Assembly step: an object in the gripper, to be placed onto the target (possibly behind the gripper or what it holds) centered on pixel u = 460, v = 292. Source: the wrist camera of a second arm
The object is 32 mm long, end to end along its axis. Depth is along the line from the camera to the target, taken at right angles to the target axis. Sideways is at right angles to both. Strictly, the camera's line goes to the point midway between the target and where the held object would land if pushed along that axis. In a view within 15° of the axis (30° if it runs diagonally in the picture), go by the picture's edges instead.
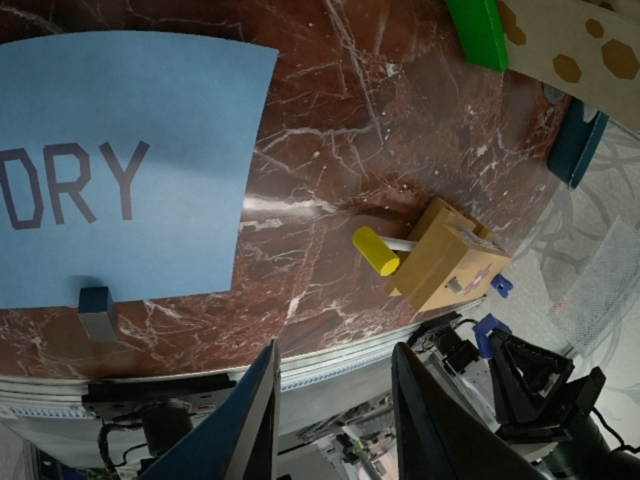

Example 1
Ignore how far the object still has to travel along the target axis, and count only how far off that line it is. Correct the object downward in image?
No
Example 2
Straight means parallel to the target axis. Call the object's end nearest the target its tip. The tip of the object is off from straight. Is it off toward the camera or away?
toward
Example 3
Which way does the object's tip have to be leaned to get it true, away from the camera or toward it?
Away
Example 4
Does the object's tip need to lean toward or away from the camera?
It needs to lean away from the camera.
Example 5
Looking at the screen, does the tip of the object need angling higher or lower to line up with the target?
Lower
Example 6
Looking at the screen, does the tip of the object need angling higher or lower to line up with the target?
Lower
